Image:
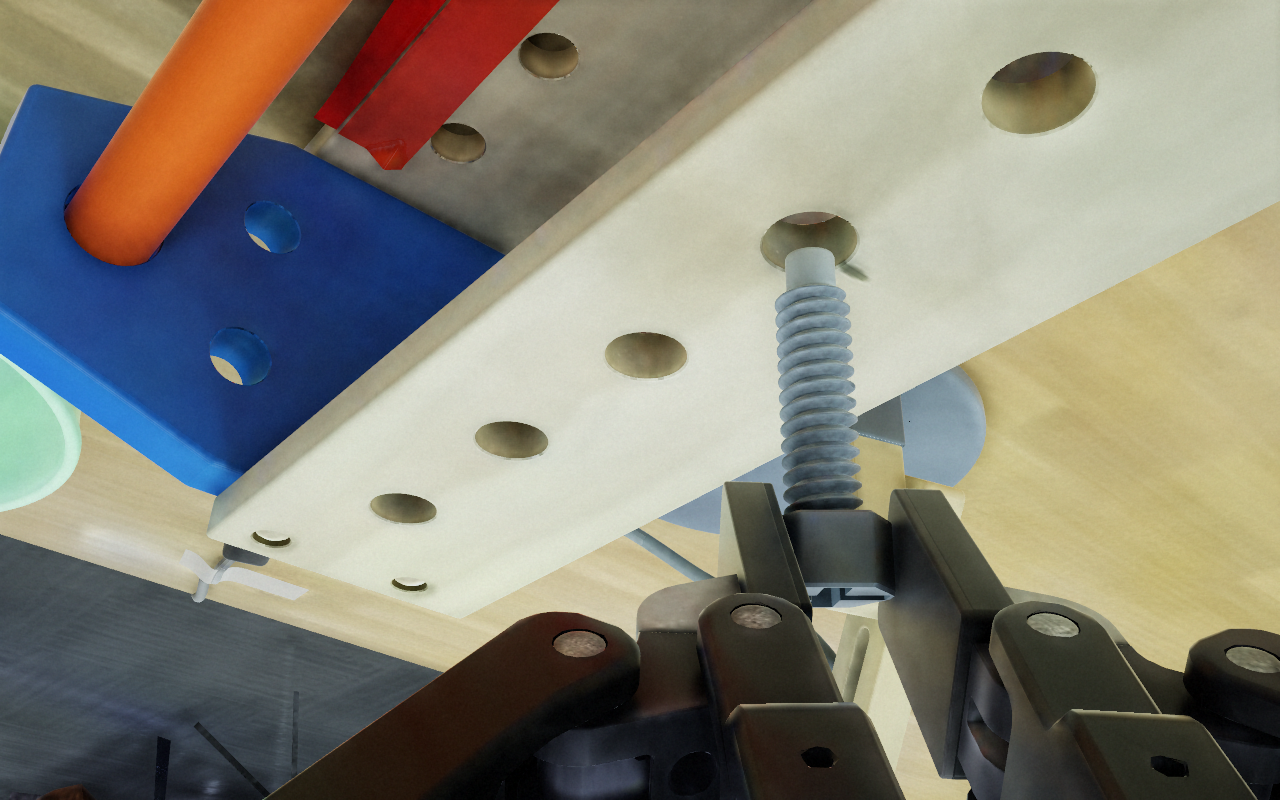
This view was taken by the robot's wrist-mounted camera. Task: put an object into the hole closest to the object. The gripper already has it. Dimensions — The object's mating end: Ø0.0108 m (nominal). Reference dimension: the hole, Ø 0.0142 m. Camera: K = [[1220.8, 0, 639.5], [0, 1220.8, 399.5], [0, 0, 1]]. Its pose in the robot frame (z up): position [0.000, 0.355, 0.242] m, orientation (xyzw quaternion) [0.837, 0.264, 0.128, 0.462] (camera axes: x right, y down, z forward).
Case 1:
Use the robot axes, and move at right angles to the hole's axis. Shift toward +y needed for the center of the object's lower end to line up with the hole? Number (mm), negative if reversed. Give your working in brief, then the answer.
Move to the right ≈ 0.1 mm, along [0.73, 0.68, 0.00]
Move further from the camera ≈ 1.8 mm, along [0.68, -0.73, 0.00]
y: 0.1 × 0.68 + 1.8 × -0.73 = -1.2 mm
Answer: -1.2
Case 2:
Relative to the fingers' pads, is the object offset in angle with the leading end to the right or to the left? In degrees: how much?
1° left
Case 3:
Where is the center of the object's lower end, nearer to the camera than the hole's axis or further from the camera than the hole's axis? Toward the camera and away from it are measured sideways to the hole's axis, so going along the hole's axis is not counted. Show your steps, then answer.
Leading end at [809, 256], hole at [809, 244]
Gap along the axis ≈ 3.7 mm
Pushed straight in, it lands at [808, 236]
Its miss has a component of 7.5 px nearer to the camera
Scale that way ≈ 4.26 px/mm
Offset = 7.5 / 4.26 = 1.8 mm
Answer: Nearer
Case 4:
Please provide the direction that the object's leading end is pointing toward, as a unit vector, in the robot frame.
[-0.16, 0.18, -0.97]
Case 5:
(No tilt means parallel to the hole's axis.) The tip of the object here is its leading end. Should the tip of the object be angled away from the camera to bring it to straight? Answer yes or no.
yes
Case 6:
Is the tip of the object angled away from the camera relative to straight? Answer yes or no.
no
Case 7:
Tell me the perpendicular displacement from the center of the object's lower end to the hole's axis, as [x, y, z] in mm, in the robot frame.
[1.3, -1.2, 0.0]
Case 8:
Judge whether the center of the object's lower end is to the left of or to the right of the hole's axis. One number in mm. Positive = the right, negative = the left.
-0.1
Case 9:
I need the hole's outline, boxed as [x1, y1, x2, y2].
[762, 212, 857, 273]
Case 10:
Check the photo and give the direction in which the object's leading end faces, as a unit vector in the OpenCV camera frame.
[-0.01, -0.95, 0.32]
